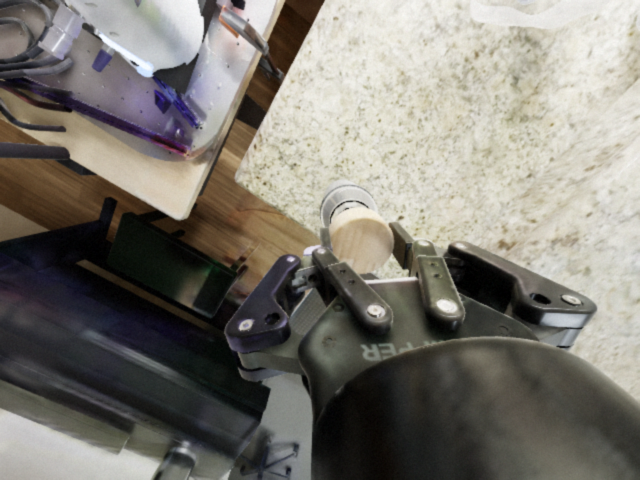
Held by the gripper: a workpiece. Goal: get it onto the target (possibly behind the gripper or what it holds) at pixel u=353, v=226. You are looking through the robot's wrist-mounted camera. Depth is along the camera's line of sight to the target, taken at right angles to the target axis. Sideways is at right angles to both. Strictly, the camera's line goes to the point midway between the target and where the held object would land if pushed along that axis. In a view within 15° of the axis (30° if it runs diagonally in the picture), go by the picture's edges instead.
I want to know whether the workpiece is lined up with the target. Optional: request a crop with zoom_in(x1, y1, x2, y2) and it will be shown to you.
zoom_in(310, 160, 420, 270)
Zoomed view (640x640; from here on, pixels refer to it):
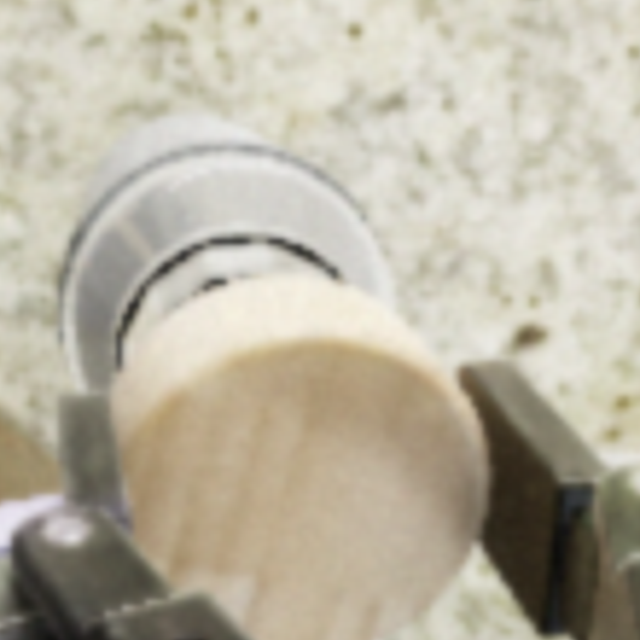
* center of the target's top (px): (252, 388)
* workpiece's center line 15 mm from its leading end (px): (290, 483)
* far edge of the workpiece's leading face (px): (322, 570)
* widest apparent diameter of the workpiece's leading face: 344 px
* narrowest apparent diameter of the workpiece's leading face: 303 px
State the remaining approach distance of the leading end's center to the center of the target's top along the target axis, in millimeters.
Hard to tell at this size: roughly 14 to 36 mm. A closer look would help.
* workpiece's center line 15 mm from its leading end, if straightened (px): (282, 469)
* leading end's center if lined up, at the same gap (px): (270, 433)
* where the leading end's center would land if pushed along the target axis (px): (252, 392)
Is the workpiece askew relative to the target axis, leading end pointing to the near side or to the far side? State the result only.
near side
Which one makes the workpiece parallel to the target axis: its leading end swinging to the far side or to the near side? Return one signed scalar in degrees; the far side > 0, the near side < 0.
8
